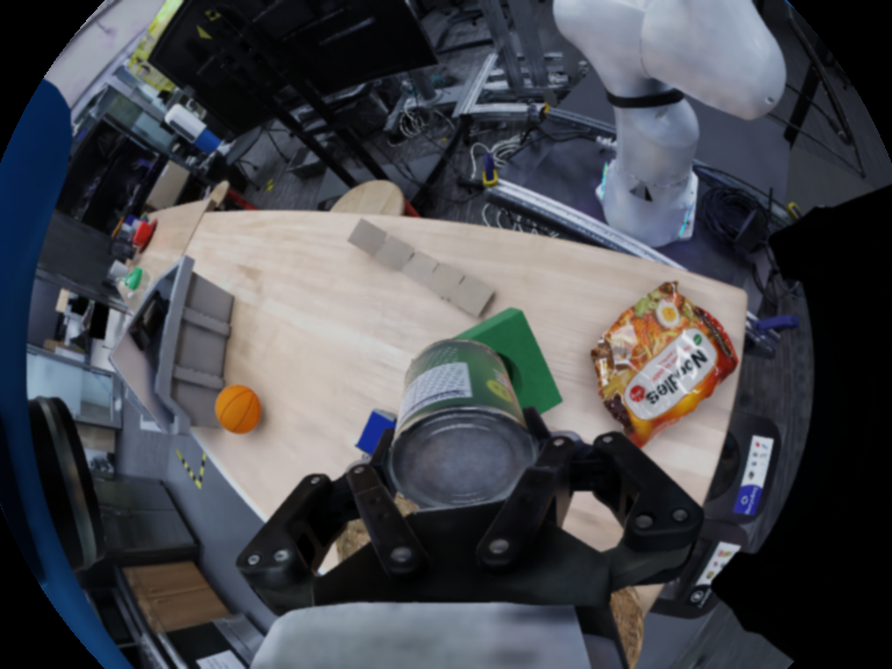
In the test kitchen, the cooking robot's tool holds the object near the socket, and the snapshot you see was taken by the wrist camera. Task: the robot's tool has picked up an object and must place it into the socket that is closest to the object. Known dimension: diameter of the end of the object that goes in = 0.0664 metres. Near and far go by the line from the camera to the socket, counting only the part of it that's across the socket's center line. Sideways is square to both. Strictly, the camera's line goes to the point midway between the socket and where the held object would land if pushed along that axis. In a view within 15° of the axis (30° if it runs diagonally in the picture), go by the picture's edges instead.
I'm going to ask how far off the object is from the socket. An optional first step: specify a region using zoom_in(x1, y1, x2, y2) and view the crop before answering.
zoom_in(320, 240, 590, 510)
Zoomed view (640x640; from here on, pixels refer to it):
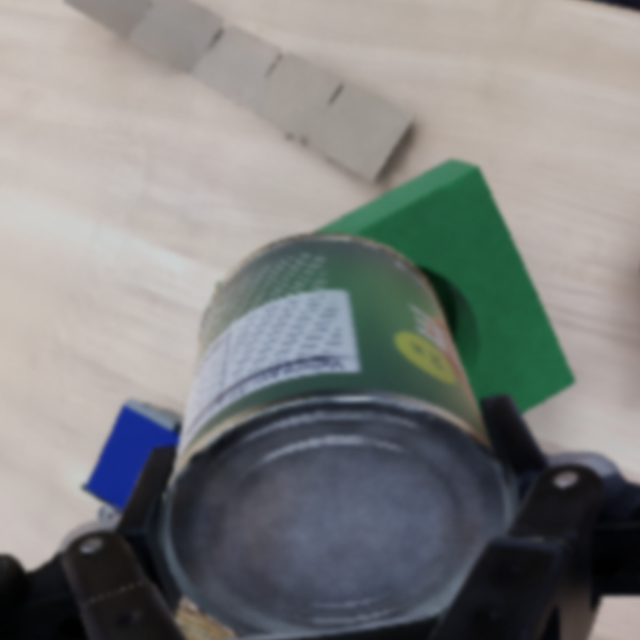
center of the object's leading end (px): (323, 347)
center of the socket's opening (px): (392, 351)
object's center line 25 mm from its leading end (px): (328, 398)
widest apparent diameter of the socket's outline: 180 px
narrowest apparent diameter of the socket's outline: 166 px
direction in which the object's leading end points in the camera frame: [-0.01, -0.35, 0.94]
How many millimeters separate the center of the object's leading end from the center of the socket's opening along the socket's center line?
Hard to tell at this size: about 74 to 105 mm. A closer look would settle it.
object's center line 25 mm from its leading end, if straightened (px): (333, 379)
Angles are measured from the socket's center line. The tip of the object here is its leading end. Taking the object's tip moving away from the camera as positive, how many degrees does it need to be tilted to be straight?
9.9°
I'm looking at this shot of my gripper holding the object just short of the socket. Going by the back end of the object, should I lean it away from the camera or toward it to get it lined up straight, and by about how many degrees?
Toward the camera, 9.9°
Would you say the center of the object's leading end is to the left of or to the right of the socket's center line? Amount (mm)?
19 mm left
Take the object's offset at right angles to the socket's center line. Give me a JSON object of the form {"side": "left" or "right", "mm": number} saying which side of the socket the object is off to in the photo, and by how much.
{"side": "left", "mm": 19}
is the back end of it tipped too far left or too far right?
left
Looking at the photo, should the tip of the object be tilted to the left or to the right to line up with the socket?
To the left.
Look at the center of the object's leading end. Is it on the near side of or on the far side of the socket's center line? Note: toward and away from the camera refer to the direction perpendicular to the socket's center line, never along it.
near side
